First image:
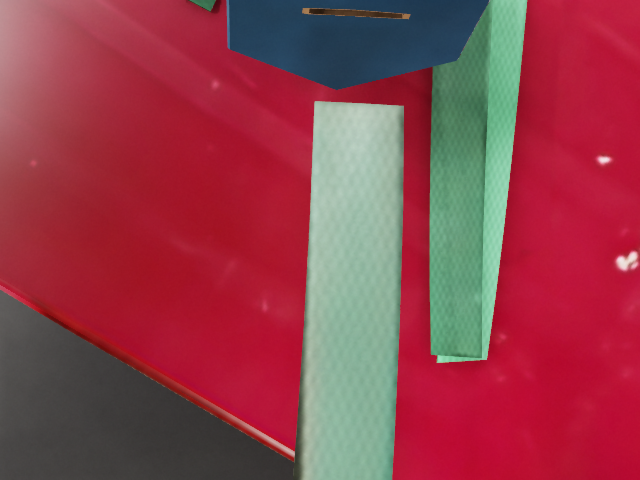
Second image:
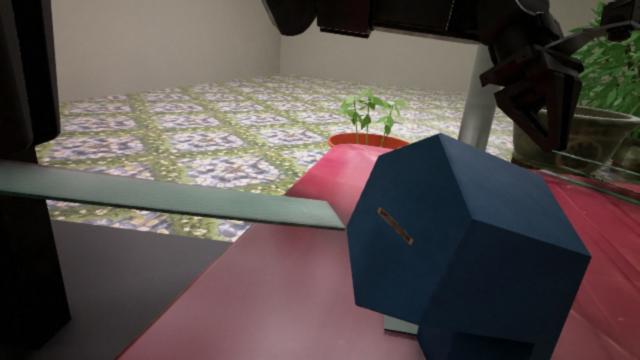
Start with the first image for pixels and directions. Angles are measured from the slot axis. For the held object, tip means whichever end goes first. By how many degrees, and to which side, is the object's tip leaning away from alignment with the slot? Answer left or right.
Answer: 6.3 degrees, right
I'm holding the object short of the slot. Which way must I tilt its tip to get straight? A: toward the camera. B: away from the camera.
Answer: B
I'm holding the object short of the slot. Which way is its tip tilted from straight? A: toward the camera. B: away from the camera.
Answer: A
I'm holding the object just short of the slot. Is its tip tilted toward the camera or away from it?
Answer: Toward the camera.
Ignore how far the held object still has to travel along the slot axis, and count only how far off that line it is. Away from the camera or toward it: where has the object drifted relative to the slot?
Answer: Away from it
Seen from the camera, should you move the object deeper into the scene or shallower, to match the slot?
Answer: Shallower
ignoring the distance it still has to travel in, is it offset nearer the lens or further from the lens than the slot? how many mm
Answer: further from the lens, 2 mm
